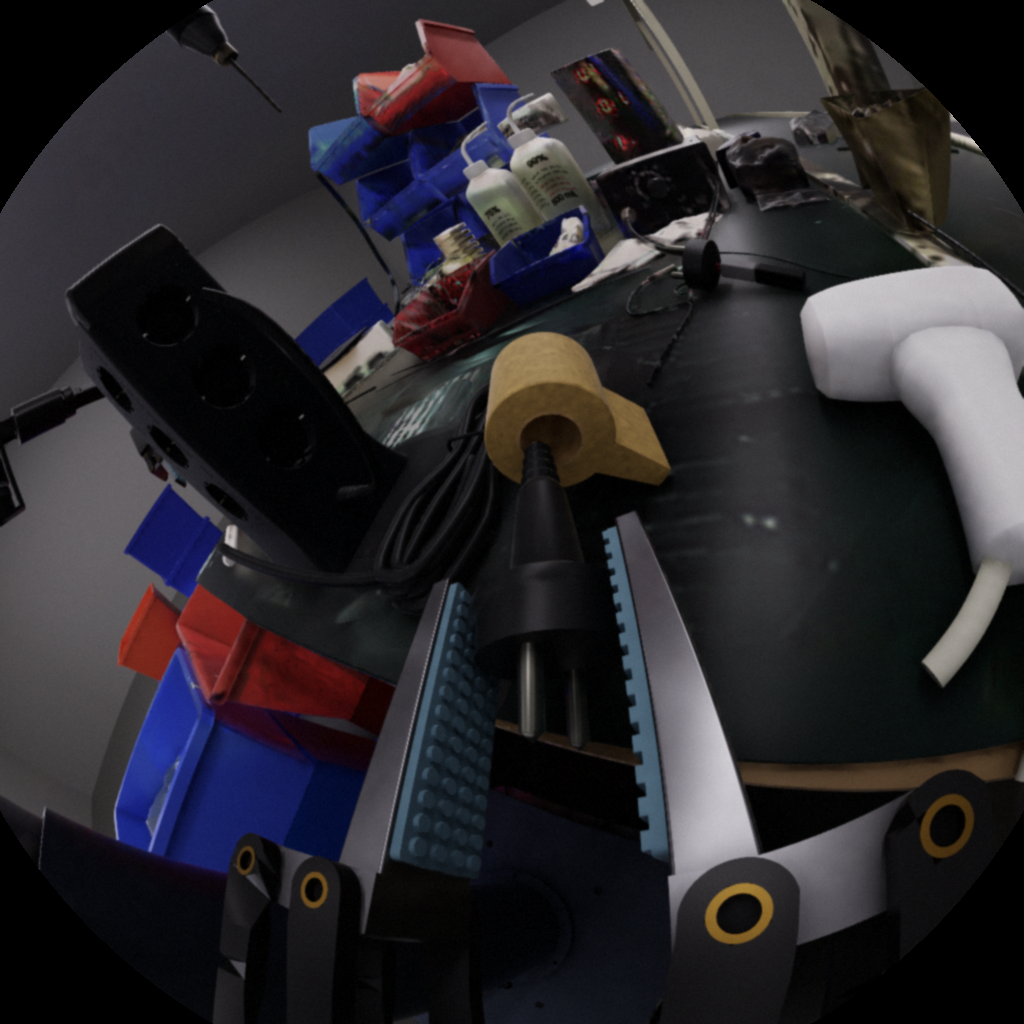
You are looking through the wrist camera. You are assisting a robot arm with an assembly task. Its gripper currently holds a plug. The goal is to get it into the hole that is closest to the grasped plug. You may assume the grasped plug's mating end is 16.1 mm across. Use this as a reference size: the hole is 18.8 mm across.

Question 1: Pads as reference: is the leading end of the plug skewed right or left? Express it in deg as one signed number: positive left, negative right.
-3

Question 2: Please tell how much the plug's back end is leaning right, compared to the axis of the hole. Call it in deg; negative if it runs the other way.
1

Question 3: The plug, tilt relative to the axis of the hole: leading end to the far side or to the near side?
near side
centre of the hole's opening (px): (550, 440)
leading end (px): (537, 446)
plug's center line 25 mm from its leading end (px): (542, 510)
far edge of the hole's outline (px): (552, 464)
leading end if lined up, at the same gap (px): (551, 446)
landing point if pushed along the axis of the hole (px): (537, 441)
